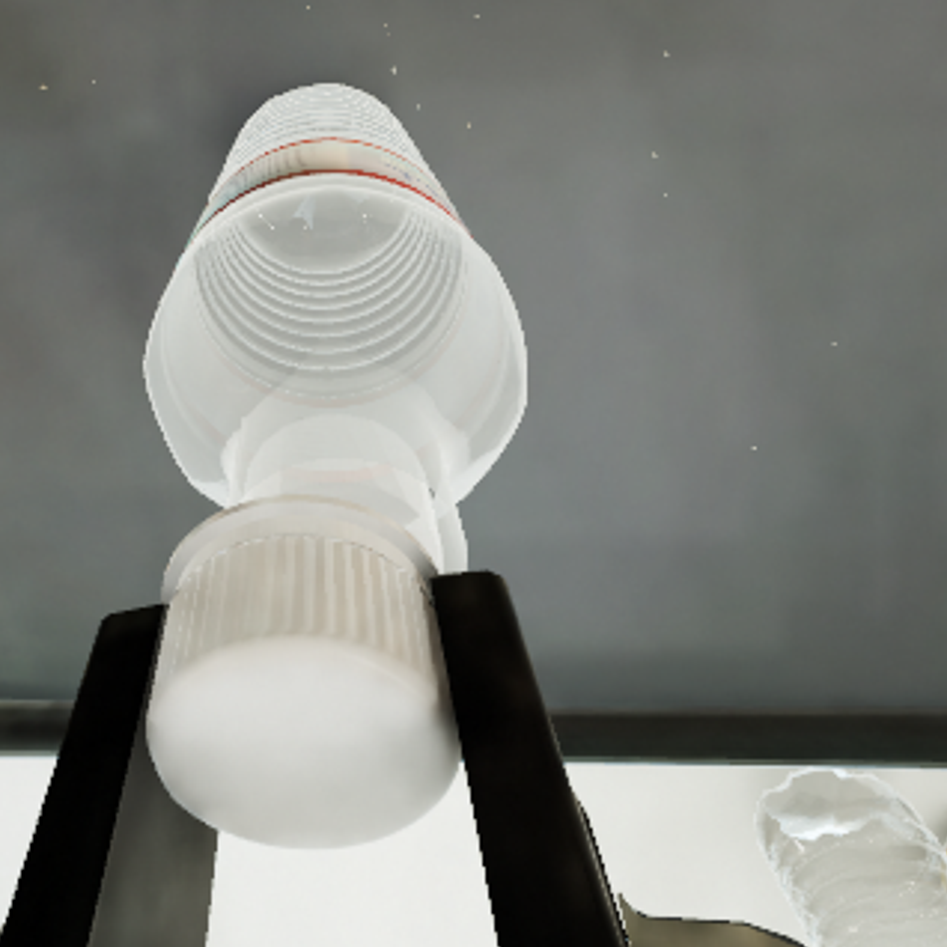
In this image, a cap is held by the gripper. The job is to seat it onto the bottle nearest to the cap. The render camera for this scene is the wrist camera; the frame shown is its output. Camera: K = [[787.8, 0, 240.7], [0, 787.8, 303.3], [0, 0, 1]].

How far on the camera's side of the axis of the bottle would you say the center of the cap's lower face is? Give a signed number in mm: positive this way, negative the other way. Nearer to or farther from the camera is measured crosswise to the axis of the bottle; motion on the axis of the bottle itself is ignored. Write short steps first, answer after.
Leading end at [301, 601], bottle at [337, 568]
Gap along the axis ≈ 7.2 mm
Pushed straight on, it lands at [303, 552]
Its miss has a component of 14.7 px toward the camera
Scale that way ≈ 7.56 px/mm
Offset = 14.7 / 7.56 = 1.9 mm
Answer: 1.9
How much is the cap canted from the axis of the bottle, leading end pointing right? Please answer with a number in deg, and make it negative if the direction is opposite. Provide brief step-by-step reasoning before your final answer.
Leading end at [301, 601]
10 mm back along its center line: [301, 691]
If it were straight, that would be at [299, 685]
The difference has a component of 2.3 px right
At about 11.65 px/mm, that's 2.3 / 11.65 = 0.2 mm
Its back end leans asin(0.2 / 10) = 1° that way, so its leading end points left
Answer: -1
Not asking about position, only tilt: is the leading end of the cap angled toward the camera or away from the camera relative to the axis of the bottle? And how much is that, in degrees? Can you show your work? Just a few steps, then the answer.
Leading end at [301, 601]
10 mm back along its center line: [301, 691]
If it were straight, that would be at [299, 685]
The difference has a component of 5.7 px away from the camera
At about 8.62 px/mm, that's 5.7 / 8.62 = 0.7 mm
Its back end leans asin(0.7 / 10) = 4° that way, so its leading end points toward the camera
Answer: Toward, 4°
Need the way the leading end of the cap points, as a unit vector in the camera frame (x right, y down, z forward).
[0.07, -0.44, 0.90]
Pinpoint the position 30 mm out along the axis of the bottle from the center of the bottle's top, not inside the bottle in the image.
[345, 856]
